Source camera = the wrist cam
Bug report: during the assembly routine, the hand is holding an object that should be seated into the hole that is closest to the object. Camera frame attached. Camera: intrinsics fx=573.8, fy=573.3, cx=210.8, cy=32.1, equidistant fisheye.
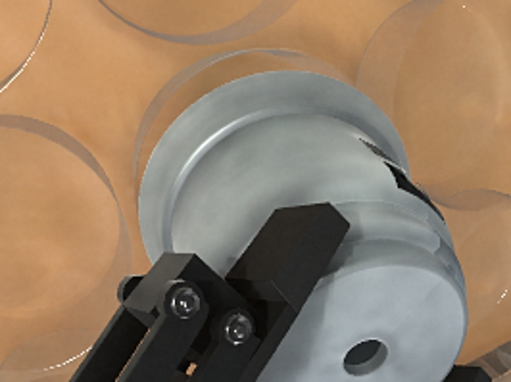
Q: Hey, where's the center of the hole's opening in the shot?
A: [270, 182]

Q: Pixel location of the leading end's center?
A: [279, 205]

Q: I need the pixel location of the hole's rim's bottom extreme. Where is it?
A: [266, 301]

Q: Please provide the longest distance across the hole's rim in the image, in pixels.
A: 264 px

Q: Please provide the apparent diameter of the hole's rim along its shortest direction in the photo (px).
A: 239 px

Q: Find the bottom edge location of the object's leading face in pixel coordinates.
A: [272, 318]

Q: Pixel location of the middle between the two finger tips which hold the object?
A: [393, 314]

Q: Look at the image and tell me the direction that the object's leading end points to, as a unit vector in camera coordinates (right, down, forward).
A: [-0.11, -0.12, 0.99]

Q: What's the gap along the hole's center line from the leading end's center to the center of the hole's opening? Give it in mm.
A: 27 mm

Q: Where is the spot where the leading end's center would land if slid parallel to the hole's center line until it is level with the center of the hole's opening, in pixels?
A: [256, 184]

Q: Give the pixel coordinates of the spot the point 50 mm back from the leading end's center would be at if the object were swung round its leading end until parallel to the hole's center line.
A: [342, 263]

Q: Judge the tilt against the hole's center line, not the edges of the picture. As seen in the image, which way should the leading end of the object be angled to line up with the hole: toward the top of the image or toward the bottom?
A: bottom

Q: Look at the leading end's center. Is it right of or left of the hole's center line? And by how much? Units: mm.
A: Left, 6 mm

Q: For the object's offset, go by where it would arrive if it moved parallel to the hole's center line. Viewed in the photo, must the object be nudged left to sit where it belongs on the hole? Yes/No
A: No

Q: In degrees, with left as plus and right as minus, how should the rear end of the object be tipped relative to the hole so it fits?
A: -6°

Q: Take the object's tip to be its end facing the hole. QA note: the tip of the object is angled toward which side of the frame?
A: Right

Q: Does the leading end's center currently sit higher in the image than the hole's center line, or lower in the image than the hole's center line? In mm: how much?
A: 0 mm
